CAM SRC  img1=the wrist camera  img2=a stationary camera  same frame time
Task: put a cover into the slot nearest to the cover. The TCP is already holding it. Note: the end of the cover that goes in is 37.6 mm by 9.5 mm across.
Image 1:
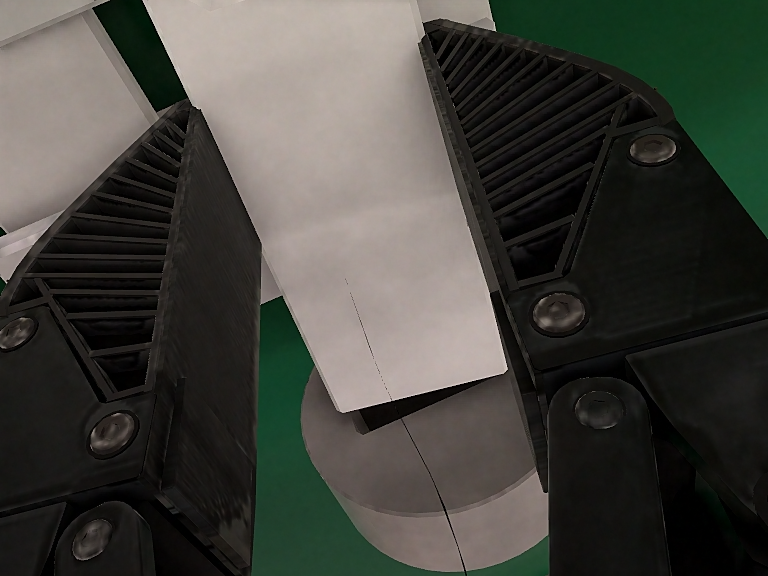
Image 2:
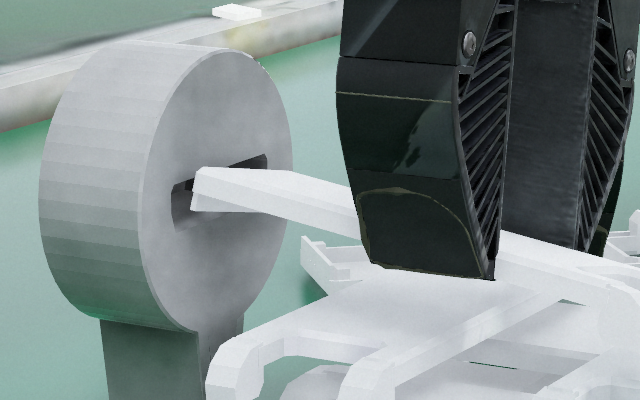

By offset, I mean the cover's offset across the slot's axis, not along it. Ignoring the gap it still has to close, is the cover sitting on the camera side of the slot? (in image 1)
Yes
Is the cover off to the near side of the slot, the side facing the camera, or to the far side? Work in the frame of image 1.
near
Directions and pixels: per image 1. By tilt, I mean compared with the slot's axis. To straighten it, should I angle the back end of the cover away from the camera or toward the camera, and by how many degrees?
Toward the camera, 7 degrees
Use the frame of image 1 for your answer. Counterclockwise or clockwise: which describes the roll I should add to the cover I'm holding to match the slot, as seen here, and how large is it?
Counterclockwise, 12°.
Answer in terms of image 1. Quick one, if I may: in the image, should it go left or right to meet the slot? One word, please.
right
